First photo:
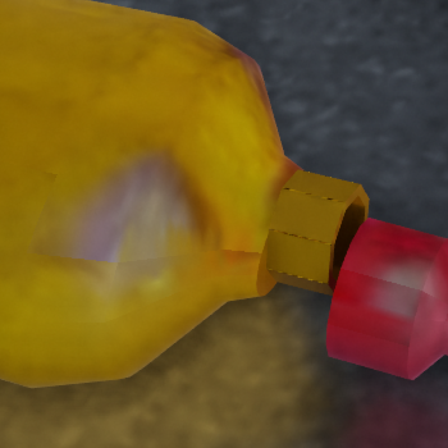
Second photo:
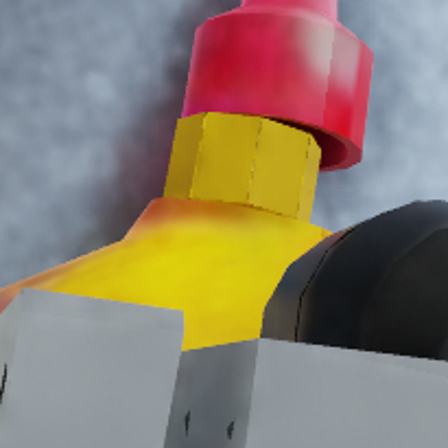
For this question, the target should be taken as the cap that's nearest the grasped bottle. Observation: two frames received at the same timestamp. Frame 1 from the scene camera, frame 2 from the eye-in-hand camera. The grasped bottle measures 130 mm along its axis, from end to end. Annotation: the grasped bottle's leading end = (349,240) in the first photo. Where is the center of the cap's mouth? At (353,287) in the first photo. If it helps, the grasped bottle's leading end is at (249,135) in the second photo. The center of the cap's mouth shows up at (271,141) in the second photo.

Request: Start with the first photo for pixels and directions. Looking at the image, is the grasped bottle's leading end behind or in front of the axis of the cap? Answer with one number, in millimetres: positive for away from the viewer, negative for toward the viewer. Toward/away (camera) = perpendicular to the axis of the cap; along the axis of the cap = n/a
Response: -2.7
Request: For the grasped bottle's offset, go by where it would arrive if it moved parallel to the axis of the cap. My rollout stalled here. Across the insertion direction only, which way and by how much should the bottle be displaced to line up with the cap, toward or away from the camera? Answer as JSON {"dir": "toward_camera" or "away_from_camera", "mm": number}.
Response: {"dir": "away_from_camera", "mm": 2.7}
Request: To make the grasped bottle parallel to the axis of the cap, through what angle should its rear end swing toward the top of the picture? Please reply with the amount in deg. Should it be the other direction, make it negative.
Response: 2
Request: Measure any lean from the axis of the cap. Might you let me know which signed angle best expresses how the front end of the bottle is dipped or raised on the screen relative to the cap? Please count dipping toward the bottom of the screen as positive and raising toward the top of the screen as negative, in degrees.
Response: -2°
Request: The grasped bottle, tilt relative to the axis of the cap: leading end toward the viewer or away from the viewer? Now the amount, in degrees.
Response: Toward, 2°
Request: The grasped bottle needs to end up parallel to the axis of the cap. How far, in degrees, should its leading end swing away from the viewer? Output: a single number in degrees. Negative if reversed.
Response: 2
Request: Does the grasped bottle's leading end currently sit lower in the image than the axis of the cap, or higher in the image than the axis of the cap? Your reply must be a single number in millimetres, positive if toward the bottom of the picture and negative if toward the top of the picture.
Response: -5.8
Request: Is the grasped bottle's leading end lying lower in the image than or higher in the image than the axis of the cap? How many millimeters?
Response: Higher, 5.8 mm
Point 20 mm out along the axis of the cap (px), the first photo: (216,248)
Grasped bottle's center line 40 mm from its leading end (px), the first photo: (82,175)
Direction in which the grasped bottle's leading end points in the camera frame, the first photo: [0.94, 0.19, -0.28]
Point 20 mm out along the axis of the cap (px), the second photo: (240,323)
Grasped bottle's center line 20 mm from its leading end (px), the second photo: (216,323)
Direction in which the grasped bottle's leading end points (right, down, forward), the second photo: [0.19, -0.93, 0.31]
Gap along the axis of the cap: 1.6 mm
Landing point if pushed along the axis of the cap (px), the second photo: (252,120)
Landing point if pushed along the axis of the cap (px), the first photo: (360,243)
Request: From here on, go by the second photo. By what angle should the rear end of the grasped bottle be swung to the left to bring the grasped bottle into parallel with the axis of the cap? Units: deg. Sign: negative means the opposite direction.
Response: 0
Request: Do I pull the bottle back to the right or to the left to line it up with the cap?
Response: right
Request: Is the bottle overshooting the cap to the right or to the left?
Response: left
